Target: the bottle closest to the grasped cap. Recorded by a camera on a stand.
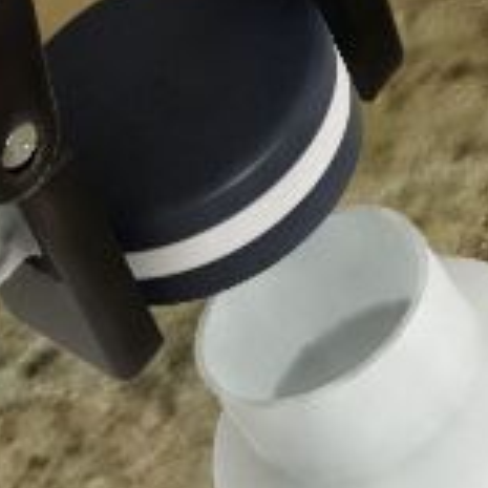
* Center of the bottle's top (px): (308, 304)
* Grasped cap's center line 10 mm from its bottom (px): (166, 113)
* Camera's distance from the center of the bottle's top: 24.2 cm
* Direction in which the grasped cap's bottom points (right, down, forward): [0.42, 0.53, 0.73]
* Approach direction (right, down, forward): [0.53, 0.56, 0.64]
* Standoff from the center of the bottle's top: 23 mm
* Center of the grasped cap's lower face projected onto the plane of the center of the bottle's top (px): (290, 298)
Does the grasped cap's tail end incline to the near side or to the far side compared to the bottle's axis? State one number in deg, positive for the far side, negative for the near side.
-7
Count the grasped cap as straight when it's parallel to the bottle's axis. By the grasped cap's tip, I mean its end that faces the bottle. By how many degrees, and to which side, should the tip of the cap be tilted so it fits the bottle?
5° to the right
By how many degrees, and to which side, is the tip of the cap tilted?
5° to the left
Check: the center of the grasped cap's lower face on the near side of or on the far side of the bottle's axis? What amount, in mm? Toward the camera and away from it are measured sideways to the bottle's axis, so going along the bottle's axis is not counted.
3 mm to the far side
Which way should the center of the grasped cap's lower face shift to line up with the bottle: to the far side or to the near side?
Near side
